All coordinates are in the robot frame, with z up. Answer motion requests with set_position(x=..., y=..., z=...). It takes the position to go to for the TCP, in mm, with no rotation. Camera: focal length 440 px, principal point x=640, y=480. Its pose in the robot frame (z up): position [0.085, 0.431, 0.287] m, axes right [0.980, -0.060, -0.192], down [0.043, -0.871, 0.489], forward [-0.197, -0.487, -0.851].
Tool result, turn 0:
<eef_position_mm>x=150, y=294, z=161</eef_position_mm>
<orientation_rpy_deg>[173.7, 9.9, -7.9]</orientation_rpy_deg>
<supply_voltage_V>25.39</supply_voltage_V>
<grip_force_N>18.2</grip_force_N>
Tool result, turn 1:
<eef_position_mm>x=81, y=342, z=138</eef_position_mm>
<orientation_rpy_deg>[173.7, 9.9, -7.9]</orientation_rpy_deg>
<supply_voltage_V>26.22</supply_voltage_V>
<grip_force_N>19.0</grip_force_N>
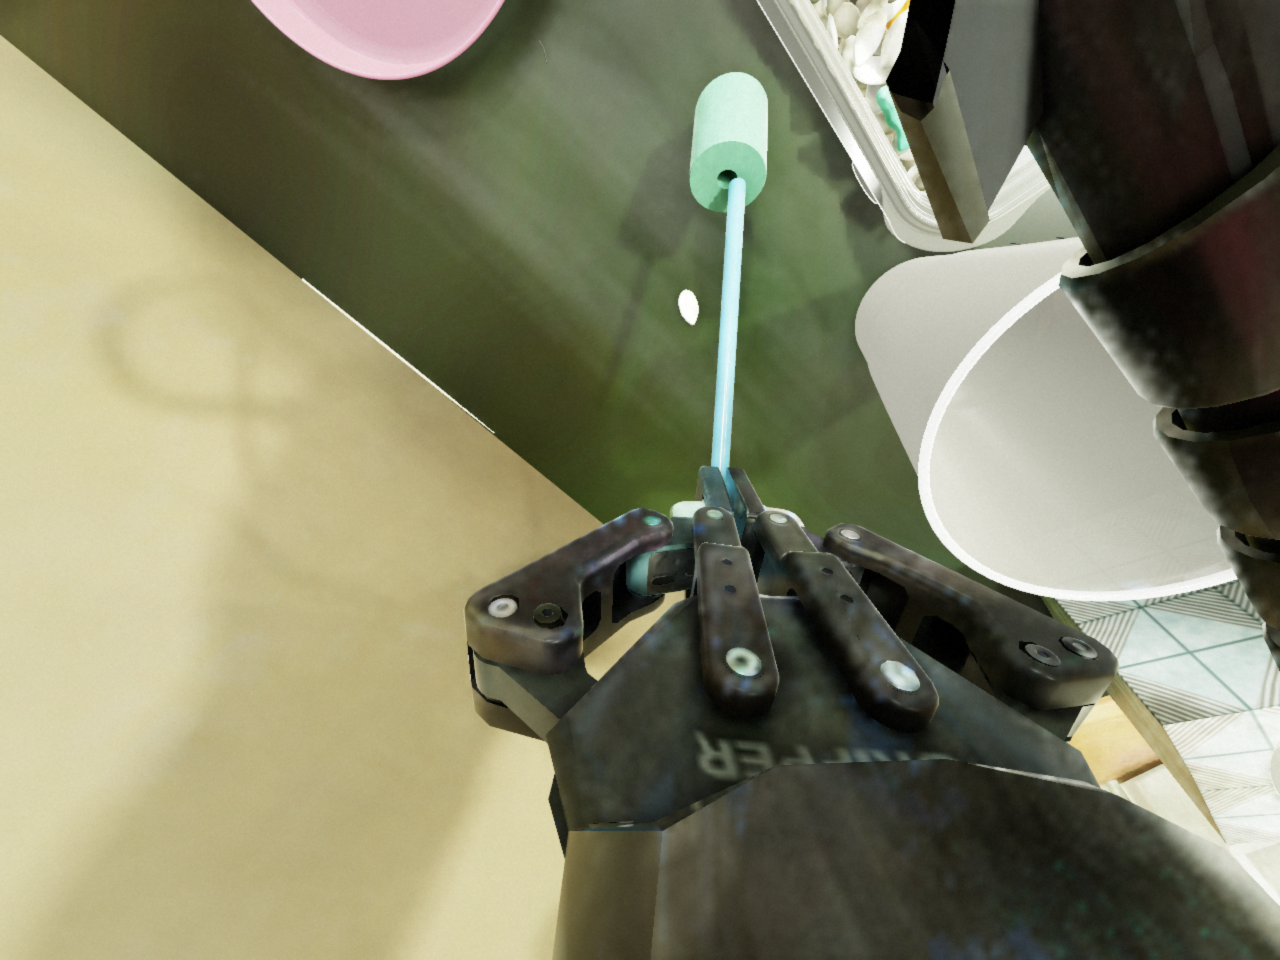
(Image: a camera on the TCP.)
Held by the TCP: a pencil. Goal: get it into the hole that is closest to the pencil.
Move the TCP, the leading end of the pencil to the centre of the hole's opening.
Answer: set_position(x=77, y=343, z=137)
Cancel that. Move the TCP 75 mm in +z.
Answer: set_position(x=81, y=342, z=213)
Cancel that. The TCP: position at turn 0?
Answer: x=150, y=294, z=161
